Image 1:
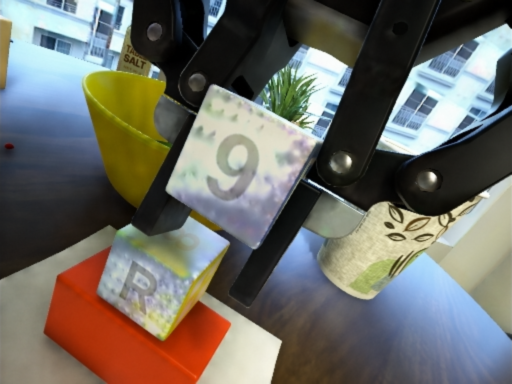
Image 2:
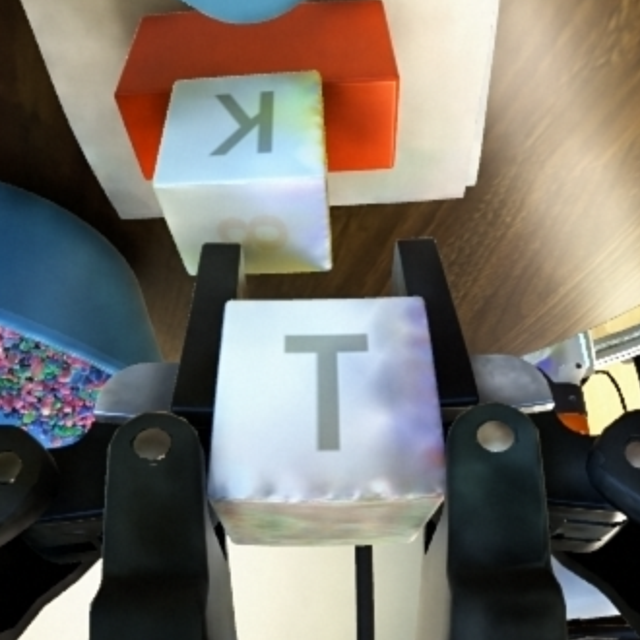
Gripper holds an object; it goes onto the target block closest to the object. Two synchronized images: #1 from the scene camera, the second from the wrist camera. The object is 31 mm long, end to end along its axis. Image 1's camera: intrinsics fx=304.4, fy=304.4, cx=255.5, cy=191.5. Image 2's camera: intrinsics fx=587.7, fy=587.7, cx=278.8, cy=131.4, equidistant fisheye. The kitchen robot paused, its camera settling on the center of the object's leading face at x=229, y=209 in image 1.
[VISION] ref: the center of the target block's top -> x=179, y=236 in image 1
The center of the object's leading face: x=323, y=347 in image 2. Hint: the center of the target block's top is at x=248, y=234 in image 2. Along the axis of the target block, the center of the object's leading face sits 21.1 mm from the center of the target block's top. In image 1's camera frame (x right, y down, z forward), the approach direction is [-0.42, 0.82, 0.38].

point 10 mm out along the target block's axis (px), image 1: x=189, y=213
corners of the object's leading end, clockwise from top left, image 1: x=162, y=191, x=212, y=180, x=282, y=224, x=254, y=252
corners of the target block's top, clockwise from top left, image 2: x=149, y=185, x=327, y=177, x=332, y=273, x=187, y=277
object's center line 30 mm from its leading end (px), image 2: x=325, y=523
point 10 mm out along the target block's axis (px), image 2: x=246, y=281
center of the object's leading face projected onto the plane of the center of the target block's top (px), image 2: x=320, y=243
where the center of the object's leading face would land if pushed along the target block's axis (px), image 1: x=204, y=261
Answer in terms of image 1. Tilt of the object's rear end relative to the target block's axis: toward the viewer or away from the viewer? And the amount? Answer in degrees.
away, 6 degrees
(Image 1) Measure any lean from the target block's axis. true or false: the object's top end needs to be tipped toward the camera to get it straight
true
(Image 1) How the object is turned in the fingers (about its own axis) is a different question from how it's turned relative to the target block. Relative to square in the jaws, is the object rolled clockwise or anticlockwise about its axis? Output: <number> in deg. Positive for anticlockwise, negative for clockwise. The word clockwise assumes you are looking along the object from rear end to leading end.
-1
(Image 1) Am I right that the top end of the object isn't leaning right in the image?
No
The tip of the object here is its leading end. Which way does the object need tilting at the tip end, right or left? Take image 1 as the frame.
Right
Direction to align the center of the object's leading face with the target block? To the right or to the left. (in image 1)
left
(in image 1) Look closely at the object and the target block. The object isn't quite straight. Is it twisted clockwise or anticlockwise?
clockwise
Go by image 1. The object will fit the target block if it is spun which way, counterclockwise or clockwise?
counterclockwise
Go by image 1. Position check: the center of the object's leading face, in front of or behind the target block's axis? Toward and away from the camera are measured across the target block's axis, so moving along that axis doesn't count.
in front
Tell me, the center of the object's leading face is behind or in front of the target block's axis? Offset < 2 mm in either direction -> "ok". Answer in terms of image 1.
in front
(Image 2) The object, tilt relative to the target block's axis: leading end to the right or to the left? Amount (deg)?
right, 1 degree
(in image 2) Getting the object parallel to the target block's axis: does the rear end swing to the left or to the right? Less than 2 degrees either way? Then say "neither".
neither
